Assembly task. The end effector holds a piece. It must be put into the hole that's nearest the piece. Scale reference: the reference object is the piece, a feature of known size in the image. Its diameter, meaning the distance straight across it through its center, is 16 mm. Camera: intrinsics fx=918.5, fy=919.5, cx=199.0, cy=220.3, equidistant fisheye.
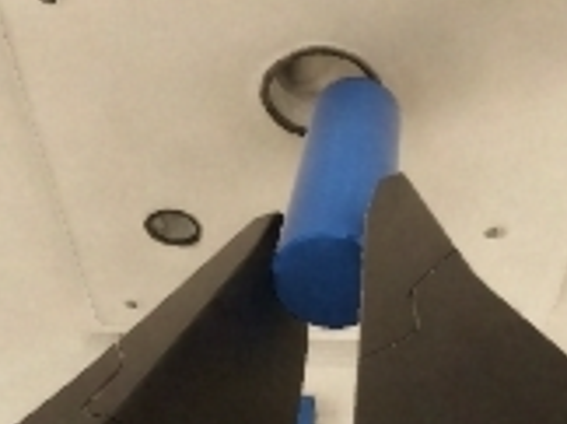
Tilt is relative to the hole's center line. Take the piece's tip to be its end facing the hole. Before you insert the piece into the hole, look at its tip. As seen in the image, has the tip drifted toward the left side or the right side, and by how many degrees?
The right side, 4.6 degrees
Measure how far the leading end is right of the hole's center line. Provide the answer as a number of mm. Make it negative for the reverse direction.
+6.3
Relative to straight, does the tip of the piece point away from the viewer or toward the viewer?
away
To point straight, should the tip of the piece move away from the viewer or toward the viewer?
toward
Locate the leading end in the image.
(356, 117)
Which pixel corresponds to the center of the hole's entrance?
(321, 94)
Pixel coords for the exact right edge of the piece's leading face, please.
(401, 119)
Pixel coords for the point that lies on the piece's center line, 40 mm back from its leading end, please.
(337, 244)
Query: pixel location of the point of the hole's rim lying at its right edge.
(372, 94)
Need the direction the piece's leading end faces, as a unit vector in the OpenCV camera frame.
[0.21, -0.53, 0.82]
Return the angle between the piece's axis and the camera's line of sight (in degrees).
26.3°
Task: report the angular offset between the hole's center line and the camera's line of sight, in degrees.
41.5°
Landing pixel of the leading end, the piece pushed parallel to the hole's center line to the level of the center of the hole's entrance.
(356, 96)
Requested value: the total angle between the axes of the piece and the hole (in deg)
17.4°
